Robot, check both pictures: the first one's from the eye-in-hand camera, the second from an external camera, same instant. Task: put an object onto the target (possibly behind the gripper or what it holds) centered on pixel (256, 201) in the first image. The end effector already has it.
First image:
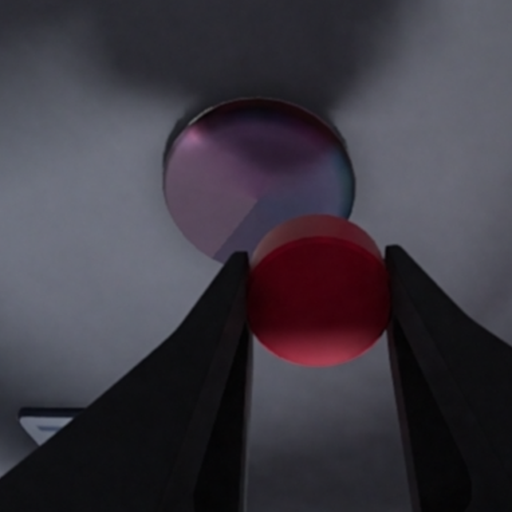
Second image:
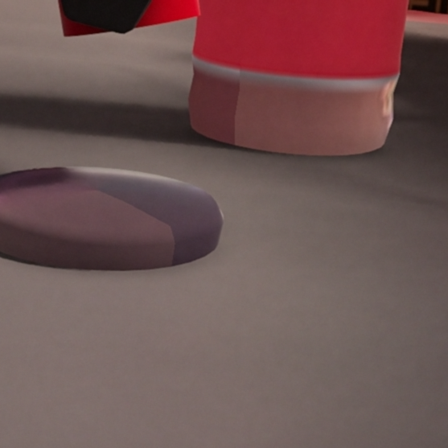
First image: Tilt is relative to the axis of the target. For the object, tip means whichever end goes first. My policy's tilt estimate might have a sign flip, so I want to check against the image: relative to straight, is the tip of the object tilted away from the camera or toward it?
The tip is tilted away from the camera.

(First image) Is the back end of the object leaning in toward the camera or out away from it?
toward

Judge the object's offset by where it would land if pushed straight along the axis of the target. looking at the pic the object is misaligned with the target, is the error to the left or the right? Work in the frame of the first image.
to the right

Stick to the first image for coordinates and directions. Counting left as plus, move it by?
15.7 mm
